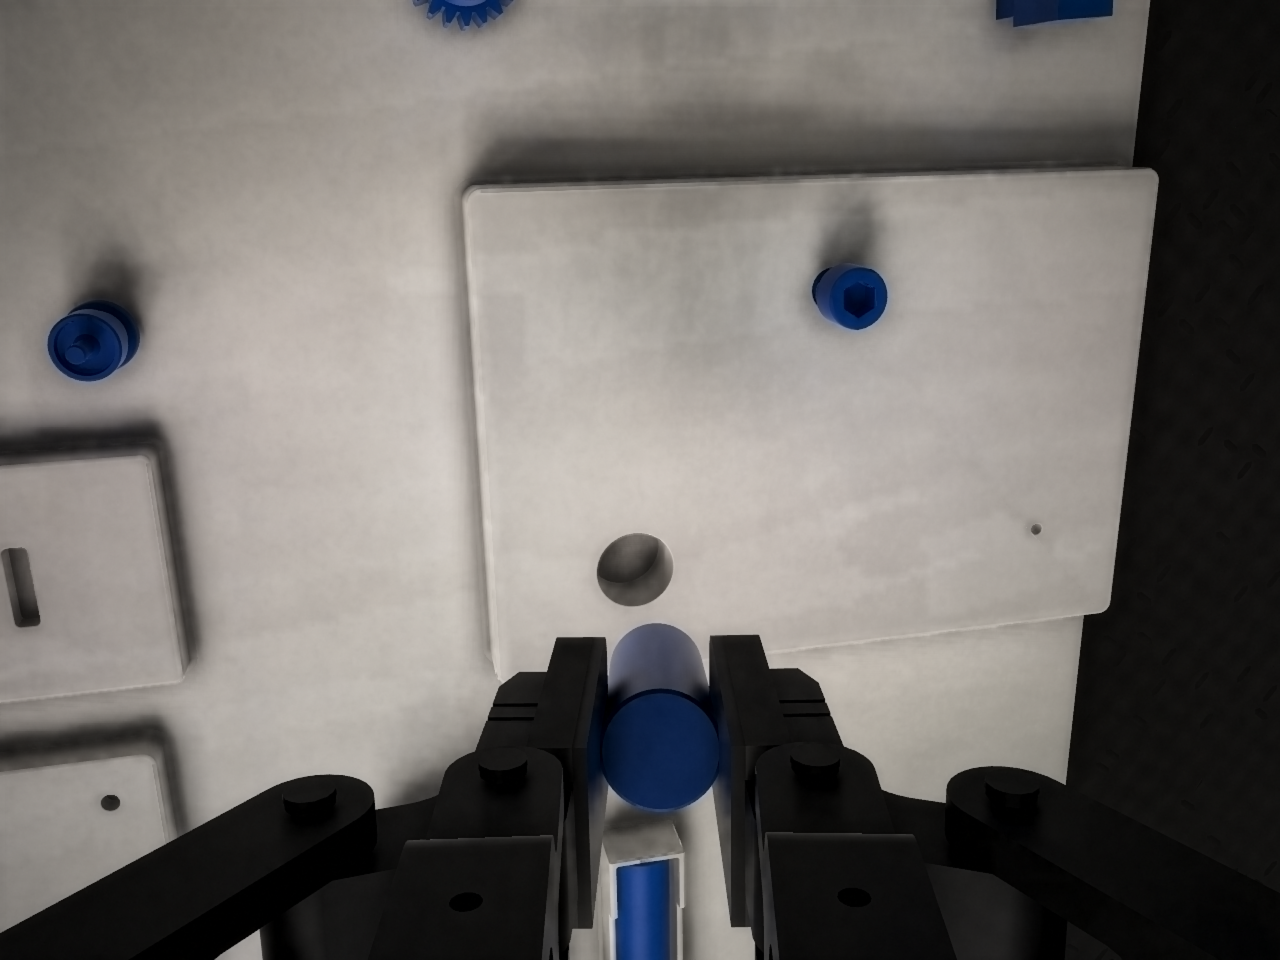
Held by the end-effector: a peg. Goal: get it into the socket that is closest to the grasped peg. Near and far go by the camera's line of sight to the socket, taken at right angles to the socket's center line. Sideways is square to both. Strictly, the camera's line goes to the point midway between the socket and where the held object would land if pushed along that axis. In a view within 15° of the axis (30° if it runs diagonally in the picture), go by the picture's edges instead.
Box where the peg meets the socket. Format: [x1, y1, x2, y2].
[350, 370, 940, 960]
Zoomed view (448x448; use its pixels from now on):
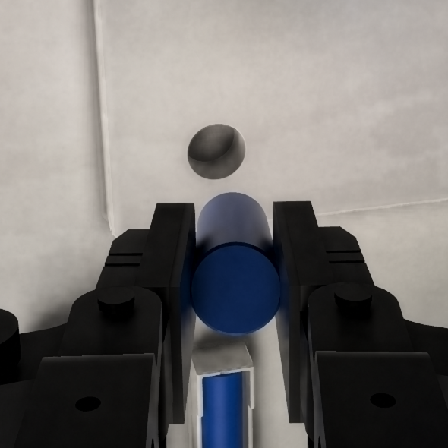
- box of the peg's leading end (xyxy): [197, 191, 267, 261]
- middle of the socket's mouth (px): (216, 151)
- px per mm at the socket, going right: 3.5
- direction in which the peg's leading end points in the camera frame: [0.00, -0.04, 1.00]
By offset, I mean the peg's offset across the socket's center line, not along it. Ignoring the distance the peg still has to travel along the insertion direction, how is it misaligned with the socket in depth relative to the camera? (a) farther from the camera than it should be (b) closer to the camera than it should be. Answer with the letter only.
b
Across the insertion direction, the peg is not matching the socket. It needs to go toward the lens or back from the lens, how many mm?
Back from the lens, 7 mm.
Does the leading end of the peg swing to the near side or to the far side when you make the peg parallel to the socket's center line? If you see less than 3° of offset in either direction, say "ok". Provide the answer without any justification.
near side
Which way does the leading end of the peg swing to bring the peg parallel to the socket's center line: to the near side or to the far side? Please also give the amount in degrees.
19° to the near side
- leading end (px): (232, 226)
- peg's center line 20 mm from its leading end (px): (233, 248)
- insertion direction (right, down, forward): [-0.22, -0.29, 0.93]
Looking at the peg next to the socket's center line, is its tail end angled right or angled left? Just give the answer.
left
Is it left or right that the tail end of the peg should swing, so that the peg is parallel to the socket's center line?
right
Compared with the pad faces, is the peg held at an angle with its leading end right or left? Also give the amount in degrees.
1° left
